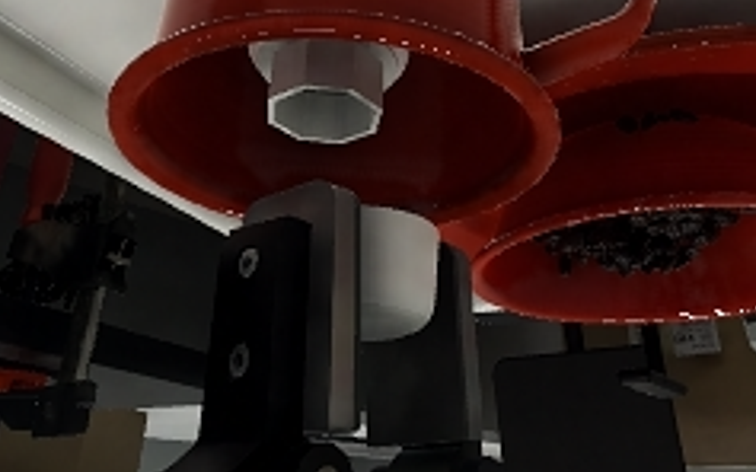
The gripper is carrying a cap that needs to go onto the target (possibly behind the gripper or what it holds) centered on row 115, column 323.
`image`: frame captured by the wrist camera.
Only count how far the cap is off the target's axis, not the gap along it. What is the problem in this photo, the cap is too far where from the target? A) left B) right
B

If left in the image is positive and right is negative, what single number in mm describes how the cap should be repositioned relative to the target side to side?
+7.8 mm

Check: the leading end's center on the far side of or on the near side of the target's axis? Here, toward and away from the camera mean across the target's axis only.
Near side

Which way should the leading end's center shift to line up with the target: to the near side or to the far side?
Far side
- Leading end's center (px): (354, 236)
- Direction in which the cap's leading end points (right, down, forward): [0.00, -0.87, 0.49]

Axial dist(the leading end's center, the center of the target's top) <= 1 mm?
No
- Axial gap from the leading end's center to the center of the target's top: 29.9 mm
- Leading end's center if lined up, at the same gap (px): (313, 246)
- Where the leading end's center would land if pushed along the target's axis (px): (360, 101)
